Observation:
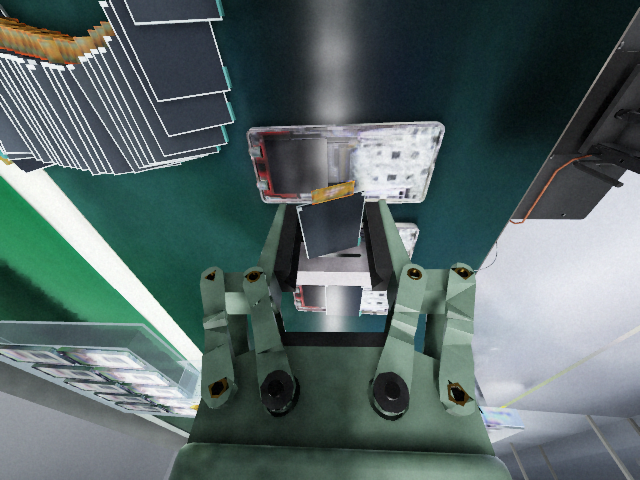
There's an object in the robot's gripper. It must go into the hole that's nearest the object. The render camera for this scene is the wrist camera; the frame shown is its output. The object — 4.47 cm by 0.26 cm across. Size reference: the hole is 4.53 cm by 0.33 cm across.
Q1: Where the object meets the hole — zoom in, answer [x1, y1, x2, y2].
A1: [300, 170, 410, 280]
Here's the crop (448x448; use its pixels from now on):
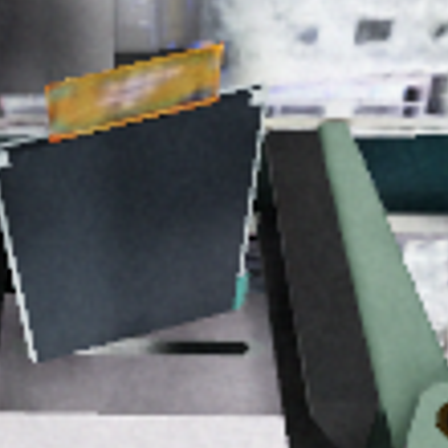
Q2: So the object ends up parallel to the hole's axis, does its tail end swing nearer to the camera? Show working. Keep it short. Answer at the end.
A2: If it were straight, the object would be seen about 22° from end-on
It's seen about 31° from end-on
Its tail end leans 31 - 22 = 9° further from the camera, so its leading end points nearer to the camera
So: Yes
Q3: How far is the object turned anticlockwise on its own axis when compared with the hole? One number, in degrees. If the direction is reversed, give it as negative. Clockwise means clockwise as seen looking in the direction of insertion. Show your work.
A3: Across its leading end, its midline runs from [32, 362] to [244, 304]
Matched to the hole, that would run from [29, 332] to [252, 333]
So it's rolled about 18° anticlockwise
So: 18
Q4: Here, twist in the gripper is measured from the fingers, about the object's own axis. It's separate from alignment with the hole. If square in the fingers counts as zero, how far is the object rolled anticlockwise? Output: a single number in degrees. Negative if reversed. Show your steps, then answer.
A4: Across its leading end, its midline runs from [32, 362] to [244, 304]
Square in the fingers, that would run from [29, 335] to [252, 330]
So it's rolled about 16° anticlockwise
So: 16
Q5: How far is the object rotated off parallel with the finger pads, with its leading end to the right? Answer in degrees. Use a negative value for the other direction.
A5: 0
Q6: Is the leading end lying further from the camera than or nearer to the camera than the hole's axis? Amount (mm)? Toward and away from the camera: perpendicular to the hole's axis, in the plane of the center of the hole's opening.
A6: Further, 2.5 mm
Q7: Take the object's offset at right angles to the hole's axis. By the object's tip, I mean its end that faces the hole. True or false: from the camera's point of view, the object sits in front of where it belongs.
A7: False
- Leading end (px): [139, 332]
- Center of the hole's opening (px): [137, 347]
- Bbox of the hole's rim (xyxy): [25, 339, 251, 356]
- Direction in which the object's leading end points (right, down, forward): [0.08, 0.55, 0.83]
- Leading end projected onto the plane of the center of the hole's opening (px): [140, 336]
